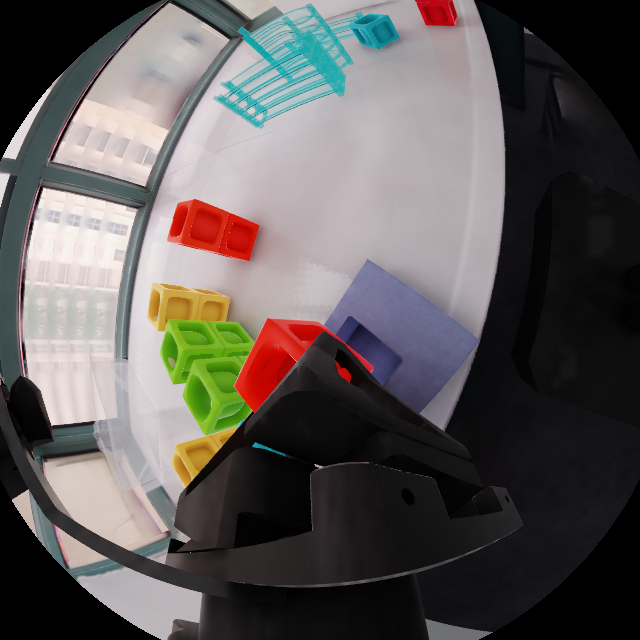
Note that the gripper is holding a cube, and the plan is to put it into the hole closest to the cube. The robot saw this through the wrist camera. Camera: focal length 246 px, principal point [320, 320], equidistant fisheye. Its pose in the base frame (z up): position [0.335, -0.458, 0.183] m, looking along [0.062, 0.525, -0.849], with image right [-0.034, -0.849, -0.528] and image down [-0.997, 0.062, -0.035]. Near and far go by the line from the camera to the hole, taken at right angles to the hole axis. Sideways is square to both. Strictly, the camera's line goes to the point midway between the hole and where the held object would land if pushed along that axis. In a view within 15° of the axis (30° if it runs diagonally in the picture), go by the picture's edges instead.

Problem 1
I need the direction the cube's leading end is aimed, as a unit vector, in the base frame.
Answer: [0.00, 0.02, -1.00]

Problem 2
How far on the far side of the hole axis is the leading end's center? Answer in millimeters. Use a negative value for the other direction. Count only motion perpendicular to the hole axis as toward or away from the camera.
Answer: +8.6

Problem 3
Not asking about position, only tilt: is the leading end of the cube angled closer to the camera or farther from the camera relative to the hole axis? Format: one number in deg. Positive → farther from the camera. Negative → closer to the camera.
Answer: +1

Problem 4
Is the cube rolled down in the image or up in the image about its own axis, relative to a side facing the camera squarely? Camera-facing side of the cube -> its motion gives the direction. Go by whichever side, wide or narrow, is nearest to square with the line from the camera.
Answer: up

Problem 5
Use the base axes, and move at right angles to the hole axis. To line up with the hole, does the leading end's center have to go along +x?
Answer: yes

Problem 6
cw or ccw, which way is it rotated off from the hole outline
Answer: ccw
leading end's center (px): [325, 372]
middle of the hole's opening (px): [355, 363]
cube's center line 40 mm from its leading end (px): [281, 384]
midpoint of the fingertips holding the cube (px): [304, 369]
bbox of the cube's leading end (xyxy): [284, 319, 376, 423]
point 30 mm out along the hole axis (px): [332, 370]
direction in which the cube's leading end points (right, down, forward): [0.52, 0.04, 0.86]
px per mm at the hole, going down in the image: 1.5
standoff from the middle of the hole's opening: 24.2 mm
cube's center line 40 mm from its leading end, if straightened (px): [280, 384]
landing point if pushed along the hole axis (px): [343, 367]
